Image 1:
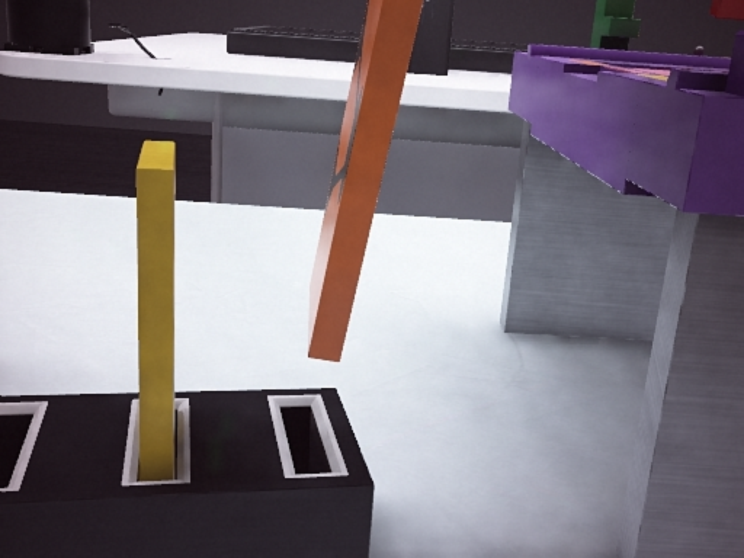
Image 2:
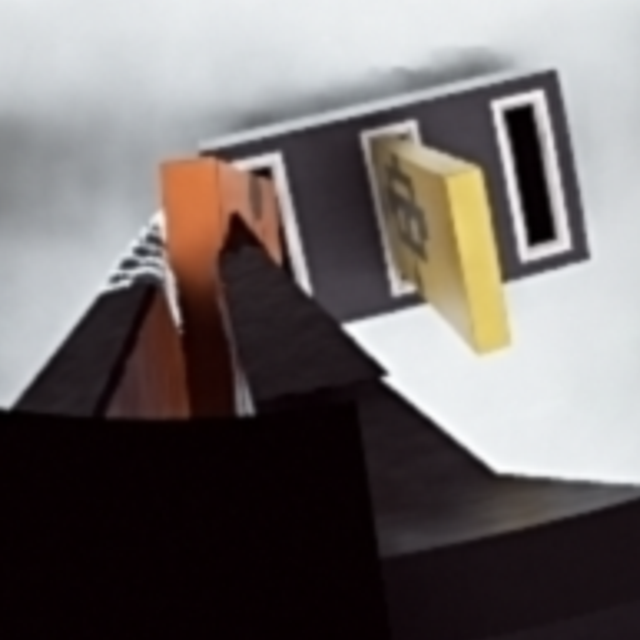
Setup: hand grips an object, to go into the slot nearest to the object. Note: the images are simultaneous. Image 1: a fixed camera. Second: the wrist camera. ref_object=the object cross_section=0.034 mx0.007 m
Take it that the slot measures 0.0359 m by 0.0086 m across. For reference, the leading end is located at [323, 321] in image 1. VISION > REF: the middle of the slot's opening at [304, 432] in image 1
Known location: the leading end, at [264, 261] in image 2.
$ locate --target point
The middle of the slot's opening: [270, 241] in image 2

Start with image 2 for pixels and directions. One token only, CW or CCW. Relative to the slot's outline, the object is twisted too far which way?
CW
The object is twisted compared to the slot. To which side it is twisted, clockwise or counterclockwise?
Clockwise
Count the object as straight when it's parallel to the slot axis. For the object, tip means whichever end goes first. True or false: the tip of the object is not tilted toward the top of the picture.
True
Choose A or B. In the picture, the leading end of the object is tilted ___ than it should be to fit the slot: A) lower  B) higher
A
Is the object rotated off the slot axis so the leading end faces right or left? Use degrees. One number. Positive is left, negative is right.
-8
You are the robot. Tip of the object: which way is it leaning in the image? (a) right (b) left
a
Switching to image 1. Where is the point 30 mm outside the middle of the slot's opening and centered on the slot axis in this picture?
[310, 314]
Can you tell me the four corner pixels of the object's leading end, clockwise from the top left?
[309, 285], [337, 290], [339, 363], [307, 358]
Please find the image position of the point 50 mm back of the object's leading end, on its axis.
[368, 111]
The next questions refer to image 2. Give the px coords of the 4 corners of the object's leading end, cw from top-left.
[241, 183], [274, 180], [287, 339], [254, 342]
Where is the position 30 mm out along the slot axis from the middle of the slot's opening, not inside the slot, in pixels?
[279, 266]
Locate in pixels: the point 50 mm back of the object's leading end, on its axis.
[238, 278]
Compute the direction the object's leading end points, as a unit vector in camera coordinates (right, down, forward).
[0.14, 0.09, 0.99]
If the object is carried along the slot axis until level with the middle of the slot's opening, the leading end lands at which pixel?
[257, 237]
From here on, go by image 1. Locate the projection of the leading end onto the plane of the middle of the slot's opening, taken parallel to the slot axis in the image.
[317, 434]
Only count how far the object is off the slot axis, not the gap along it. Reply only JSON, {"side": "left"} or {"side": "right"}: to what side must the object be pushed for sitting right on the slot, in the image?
{"side": "left"}
